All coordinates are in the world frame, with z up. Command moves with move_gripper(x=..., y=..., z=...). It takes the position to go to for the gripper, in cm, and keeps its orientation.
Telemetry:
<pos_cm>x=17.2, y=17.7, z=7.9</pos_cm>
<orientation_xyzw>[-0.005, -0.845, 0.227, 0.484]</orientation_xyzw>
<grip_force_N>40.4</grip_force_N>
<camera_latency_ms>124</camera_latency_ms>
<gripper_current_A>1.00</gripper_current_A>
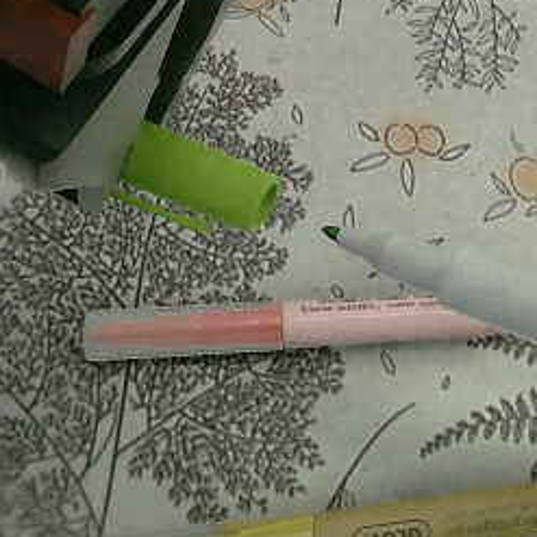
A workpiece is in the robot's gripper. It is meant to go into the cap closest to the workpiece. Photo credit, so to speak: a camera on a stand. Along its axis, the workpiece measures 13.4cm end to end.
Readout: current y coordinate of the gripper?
17.7 cm
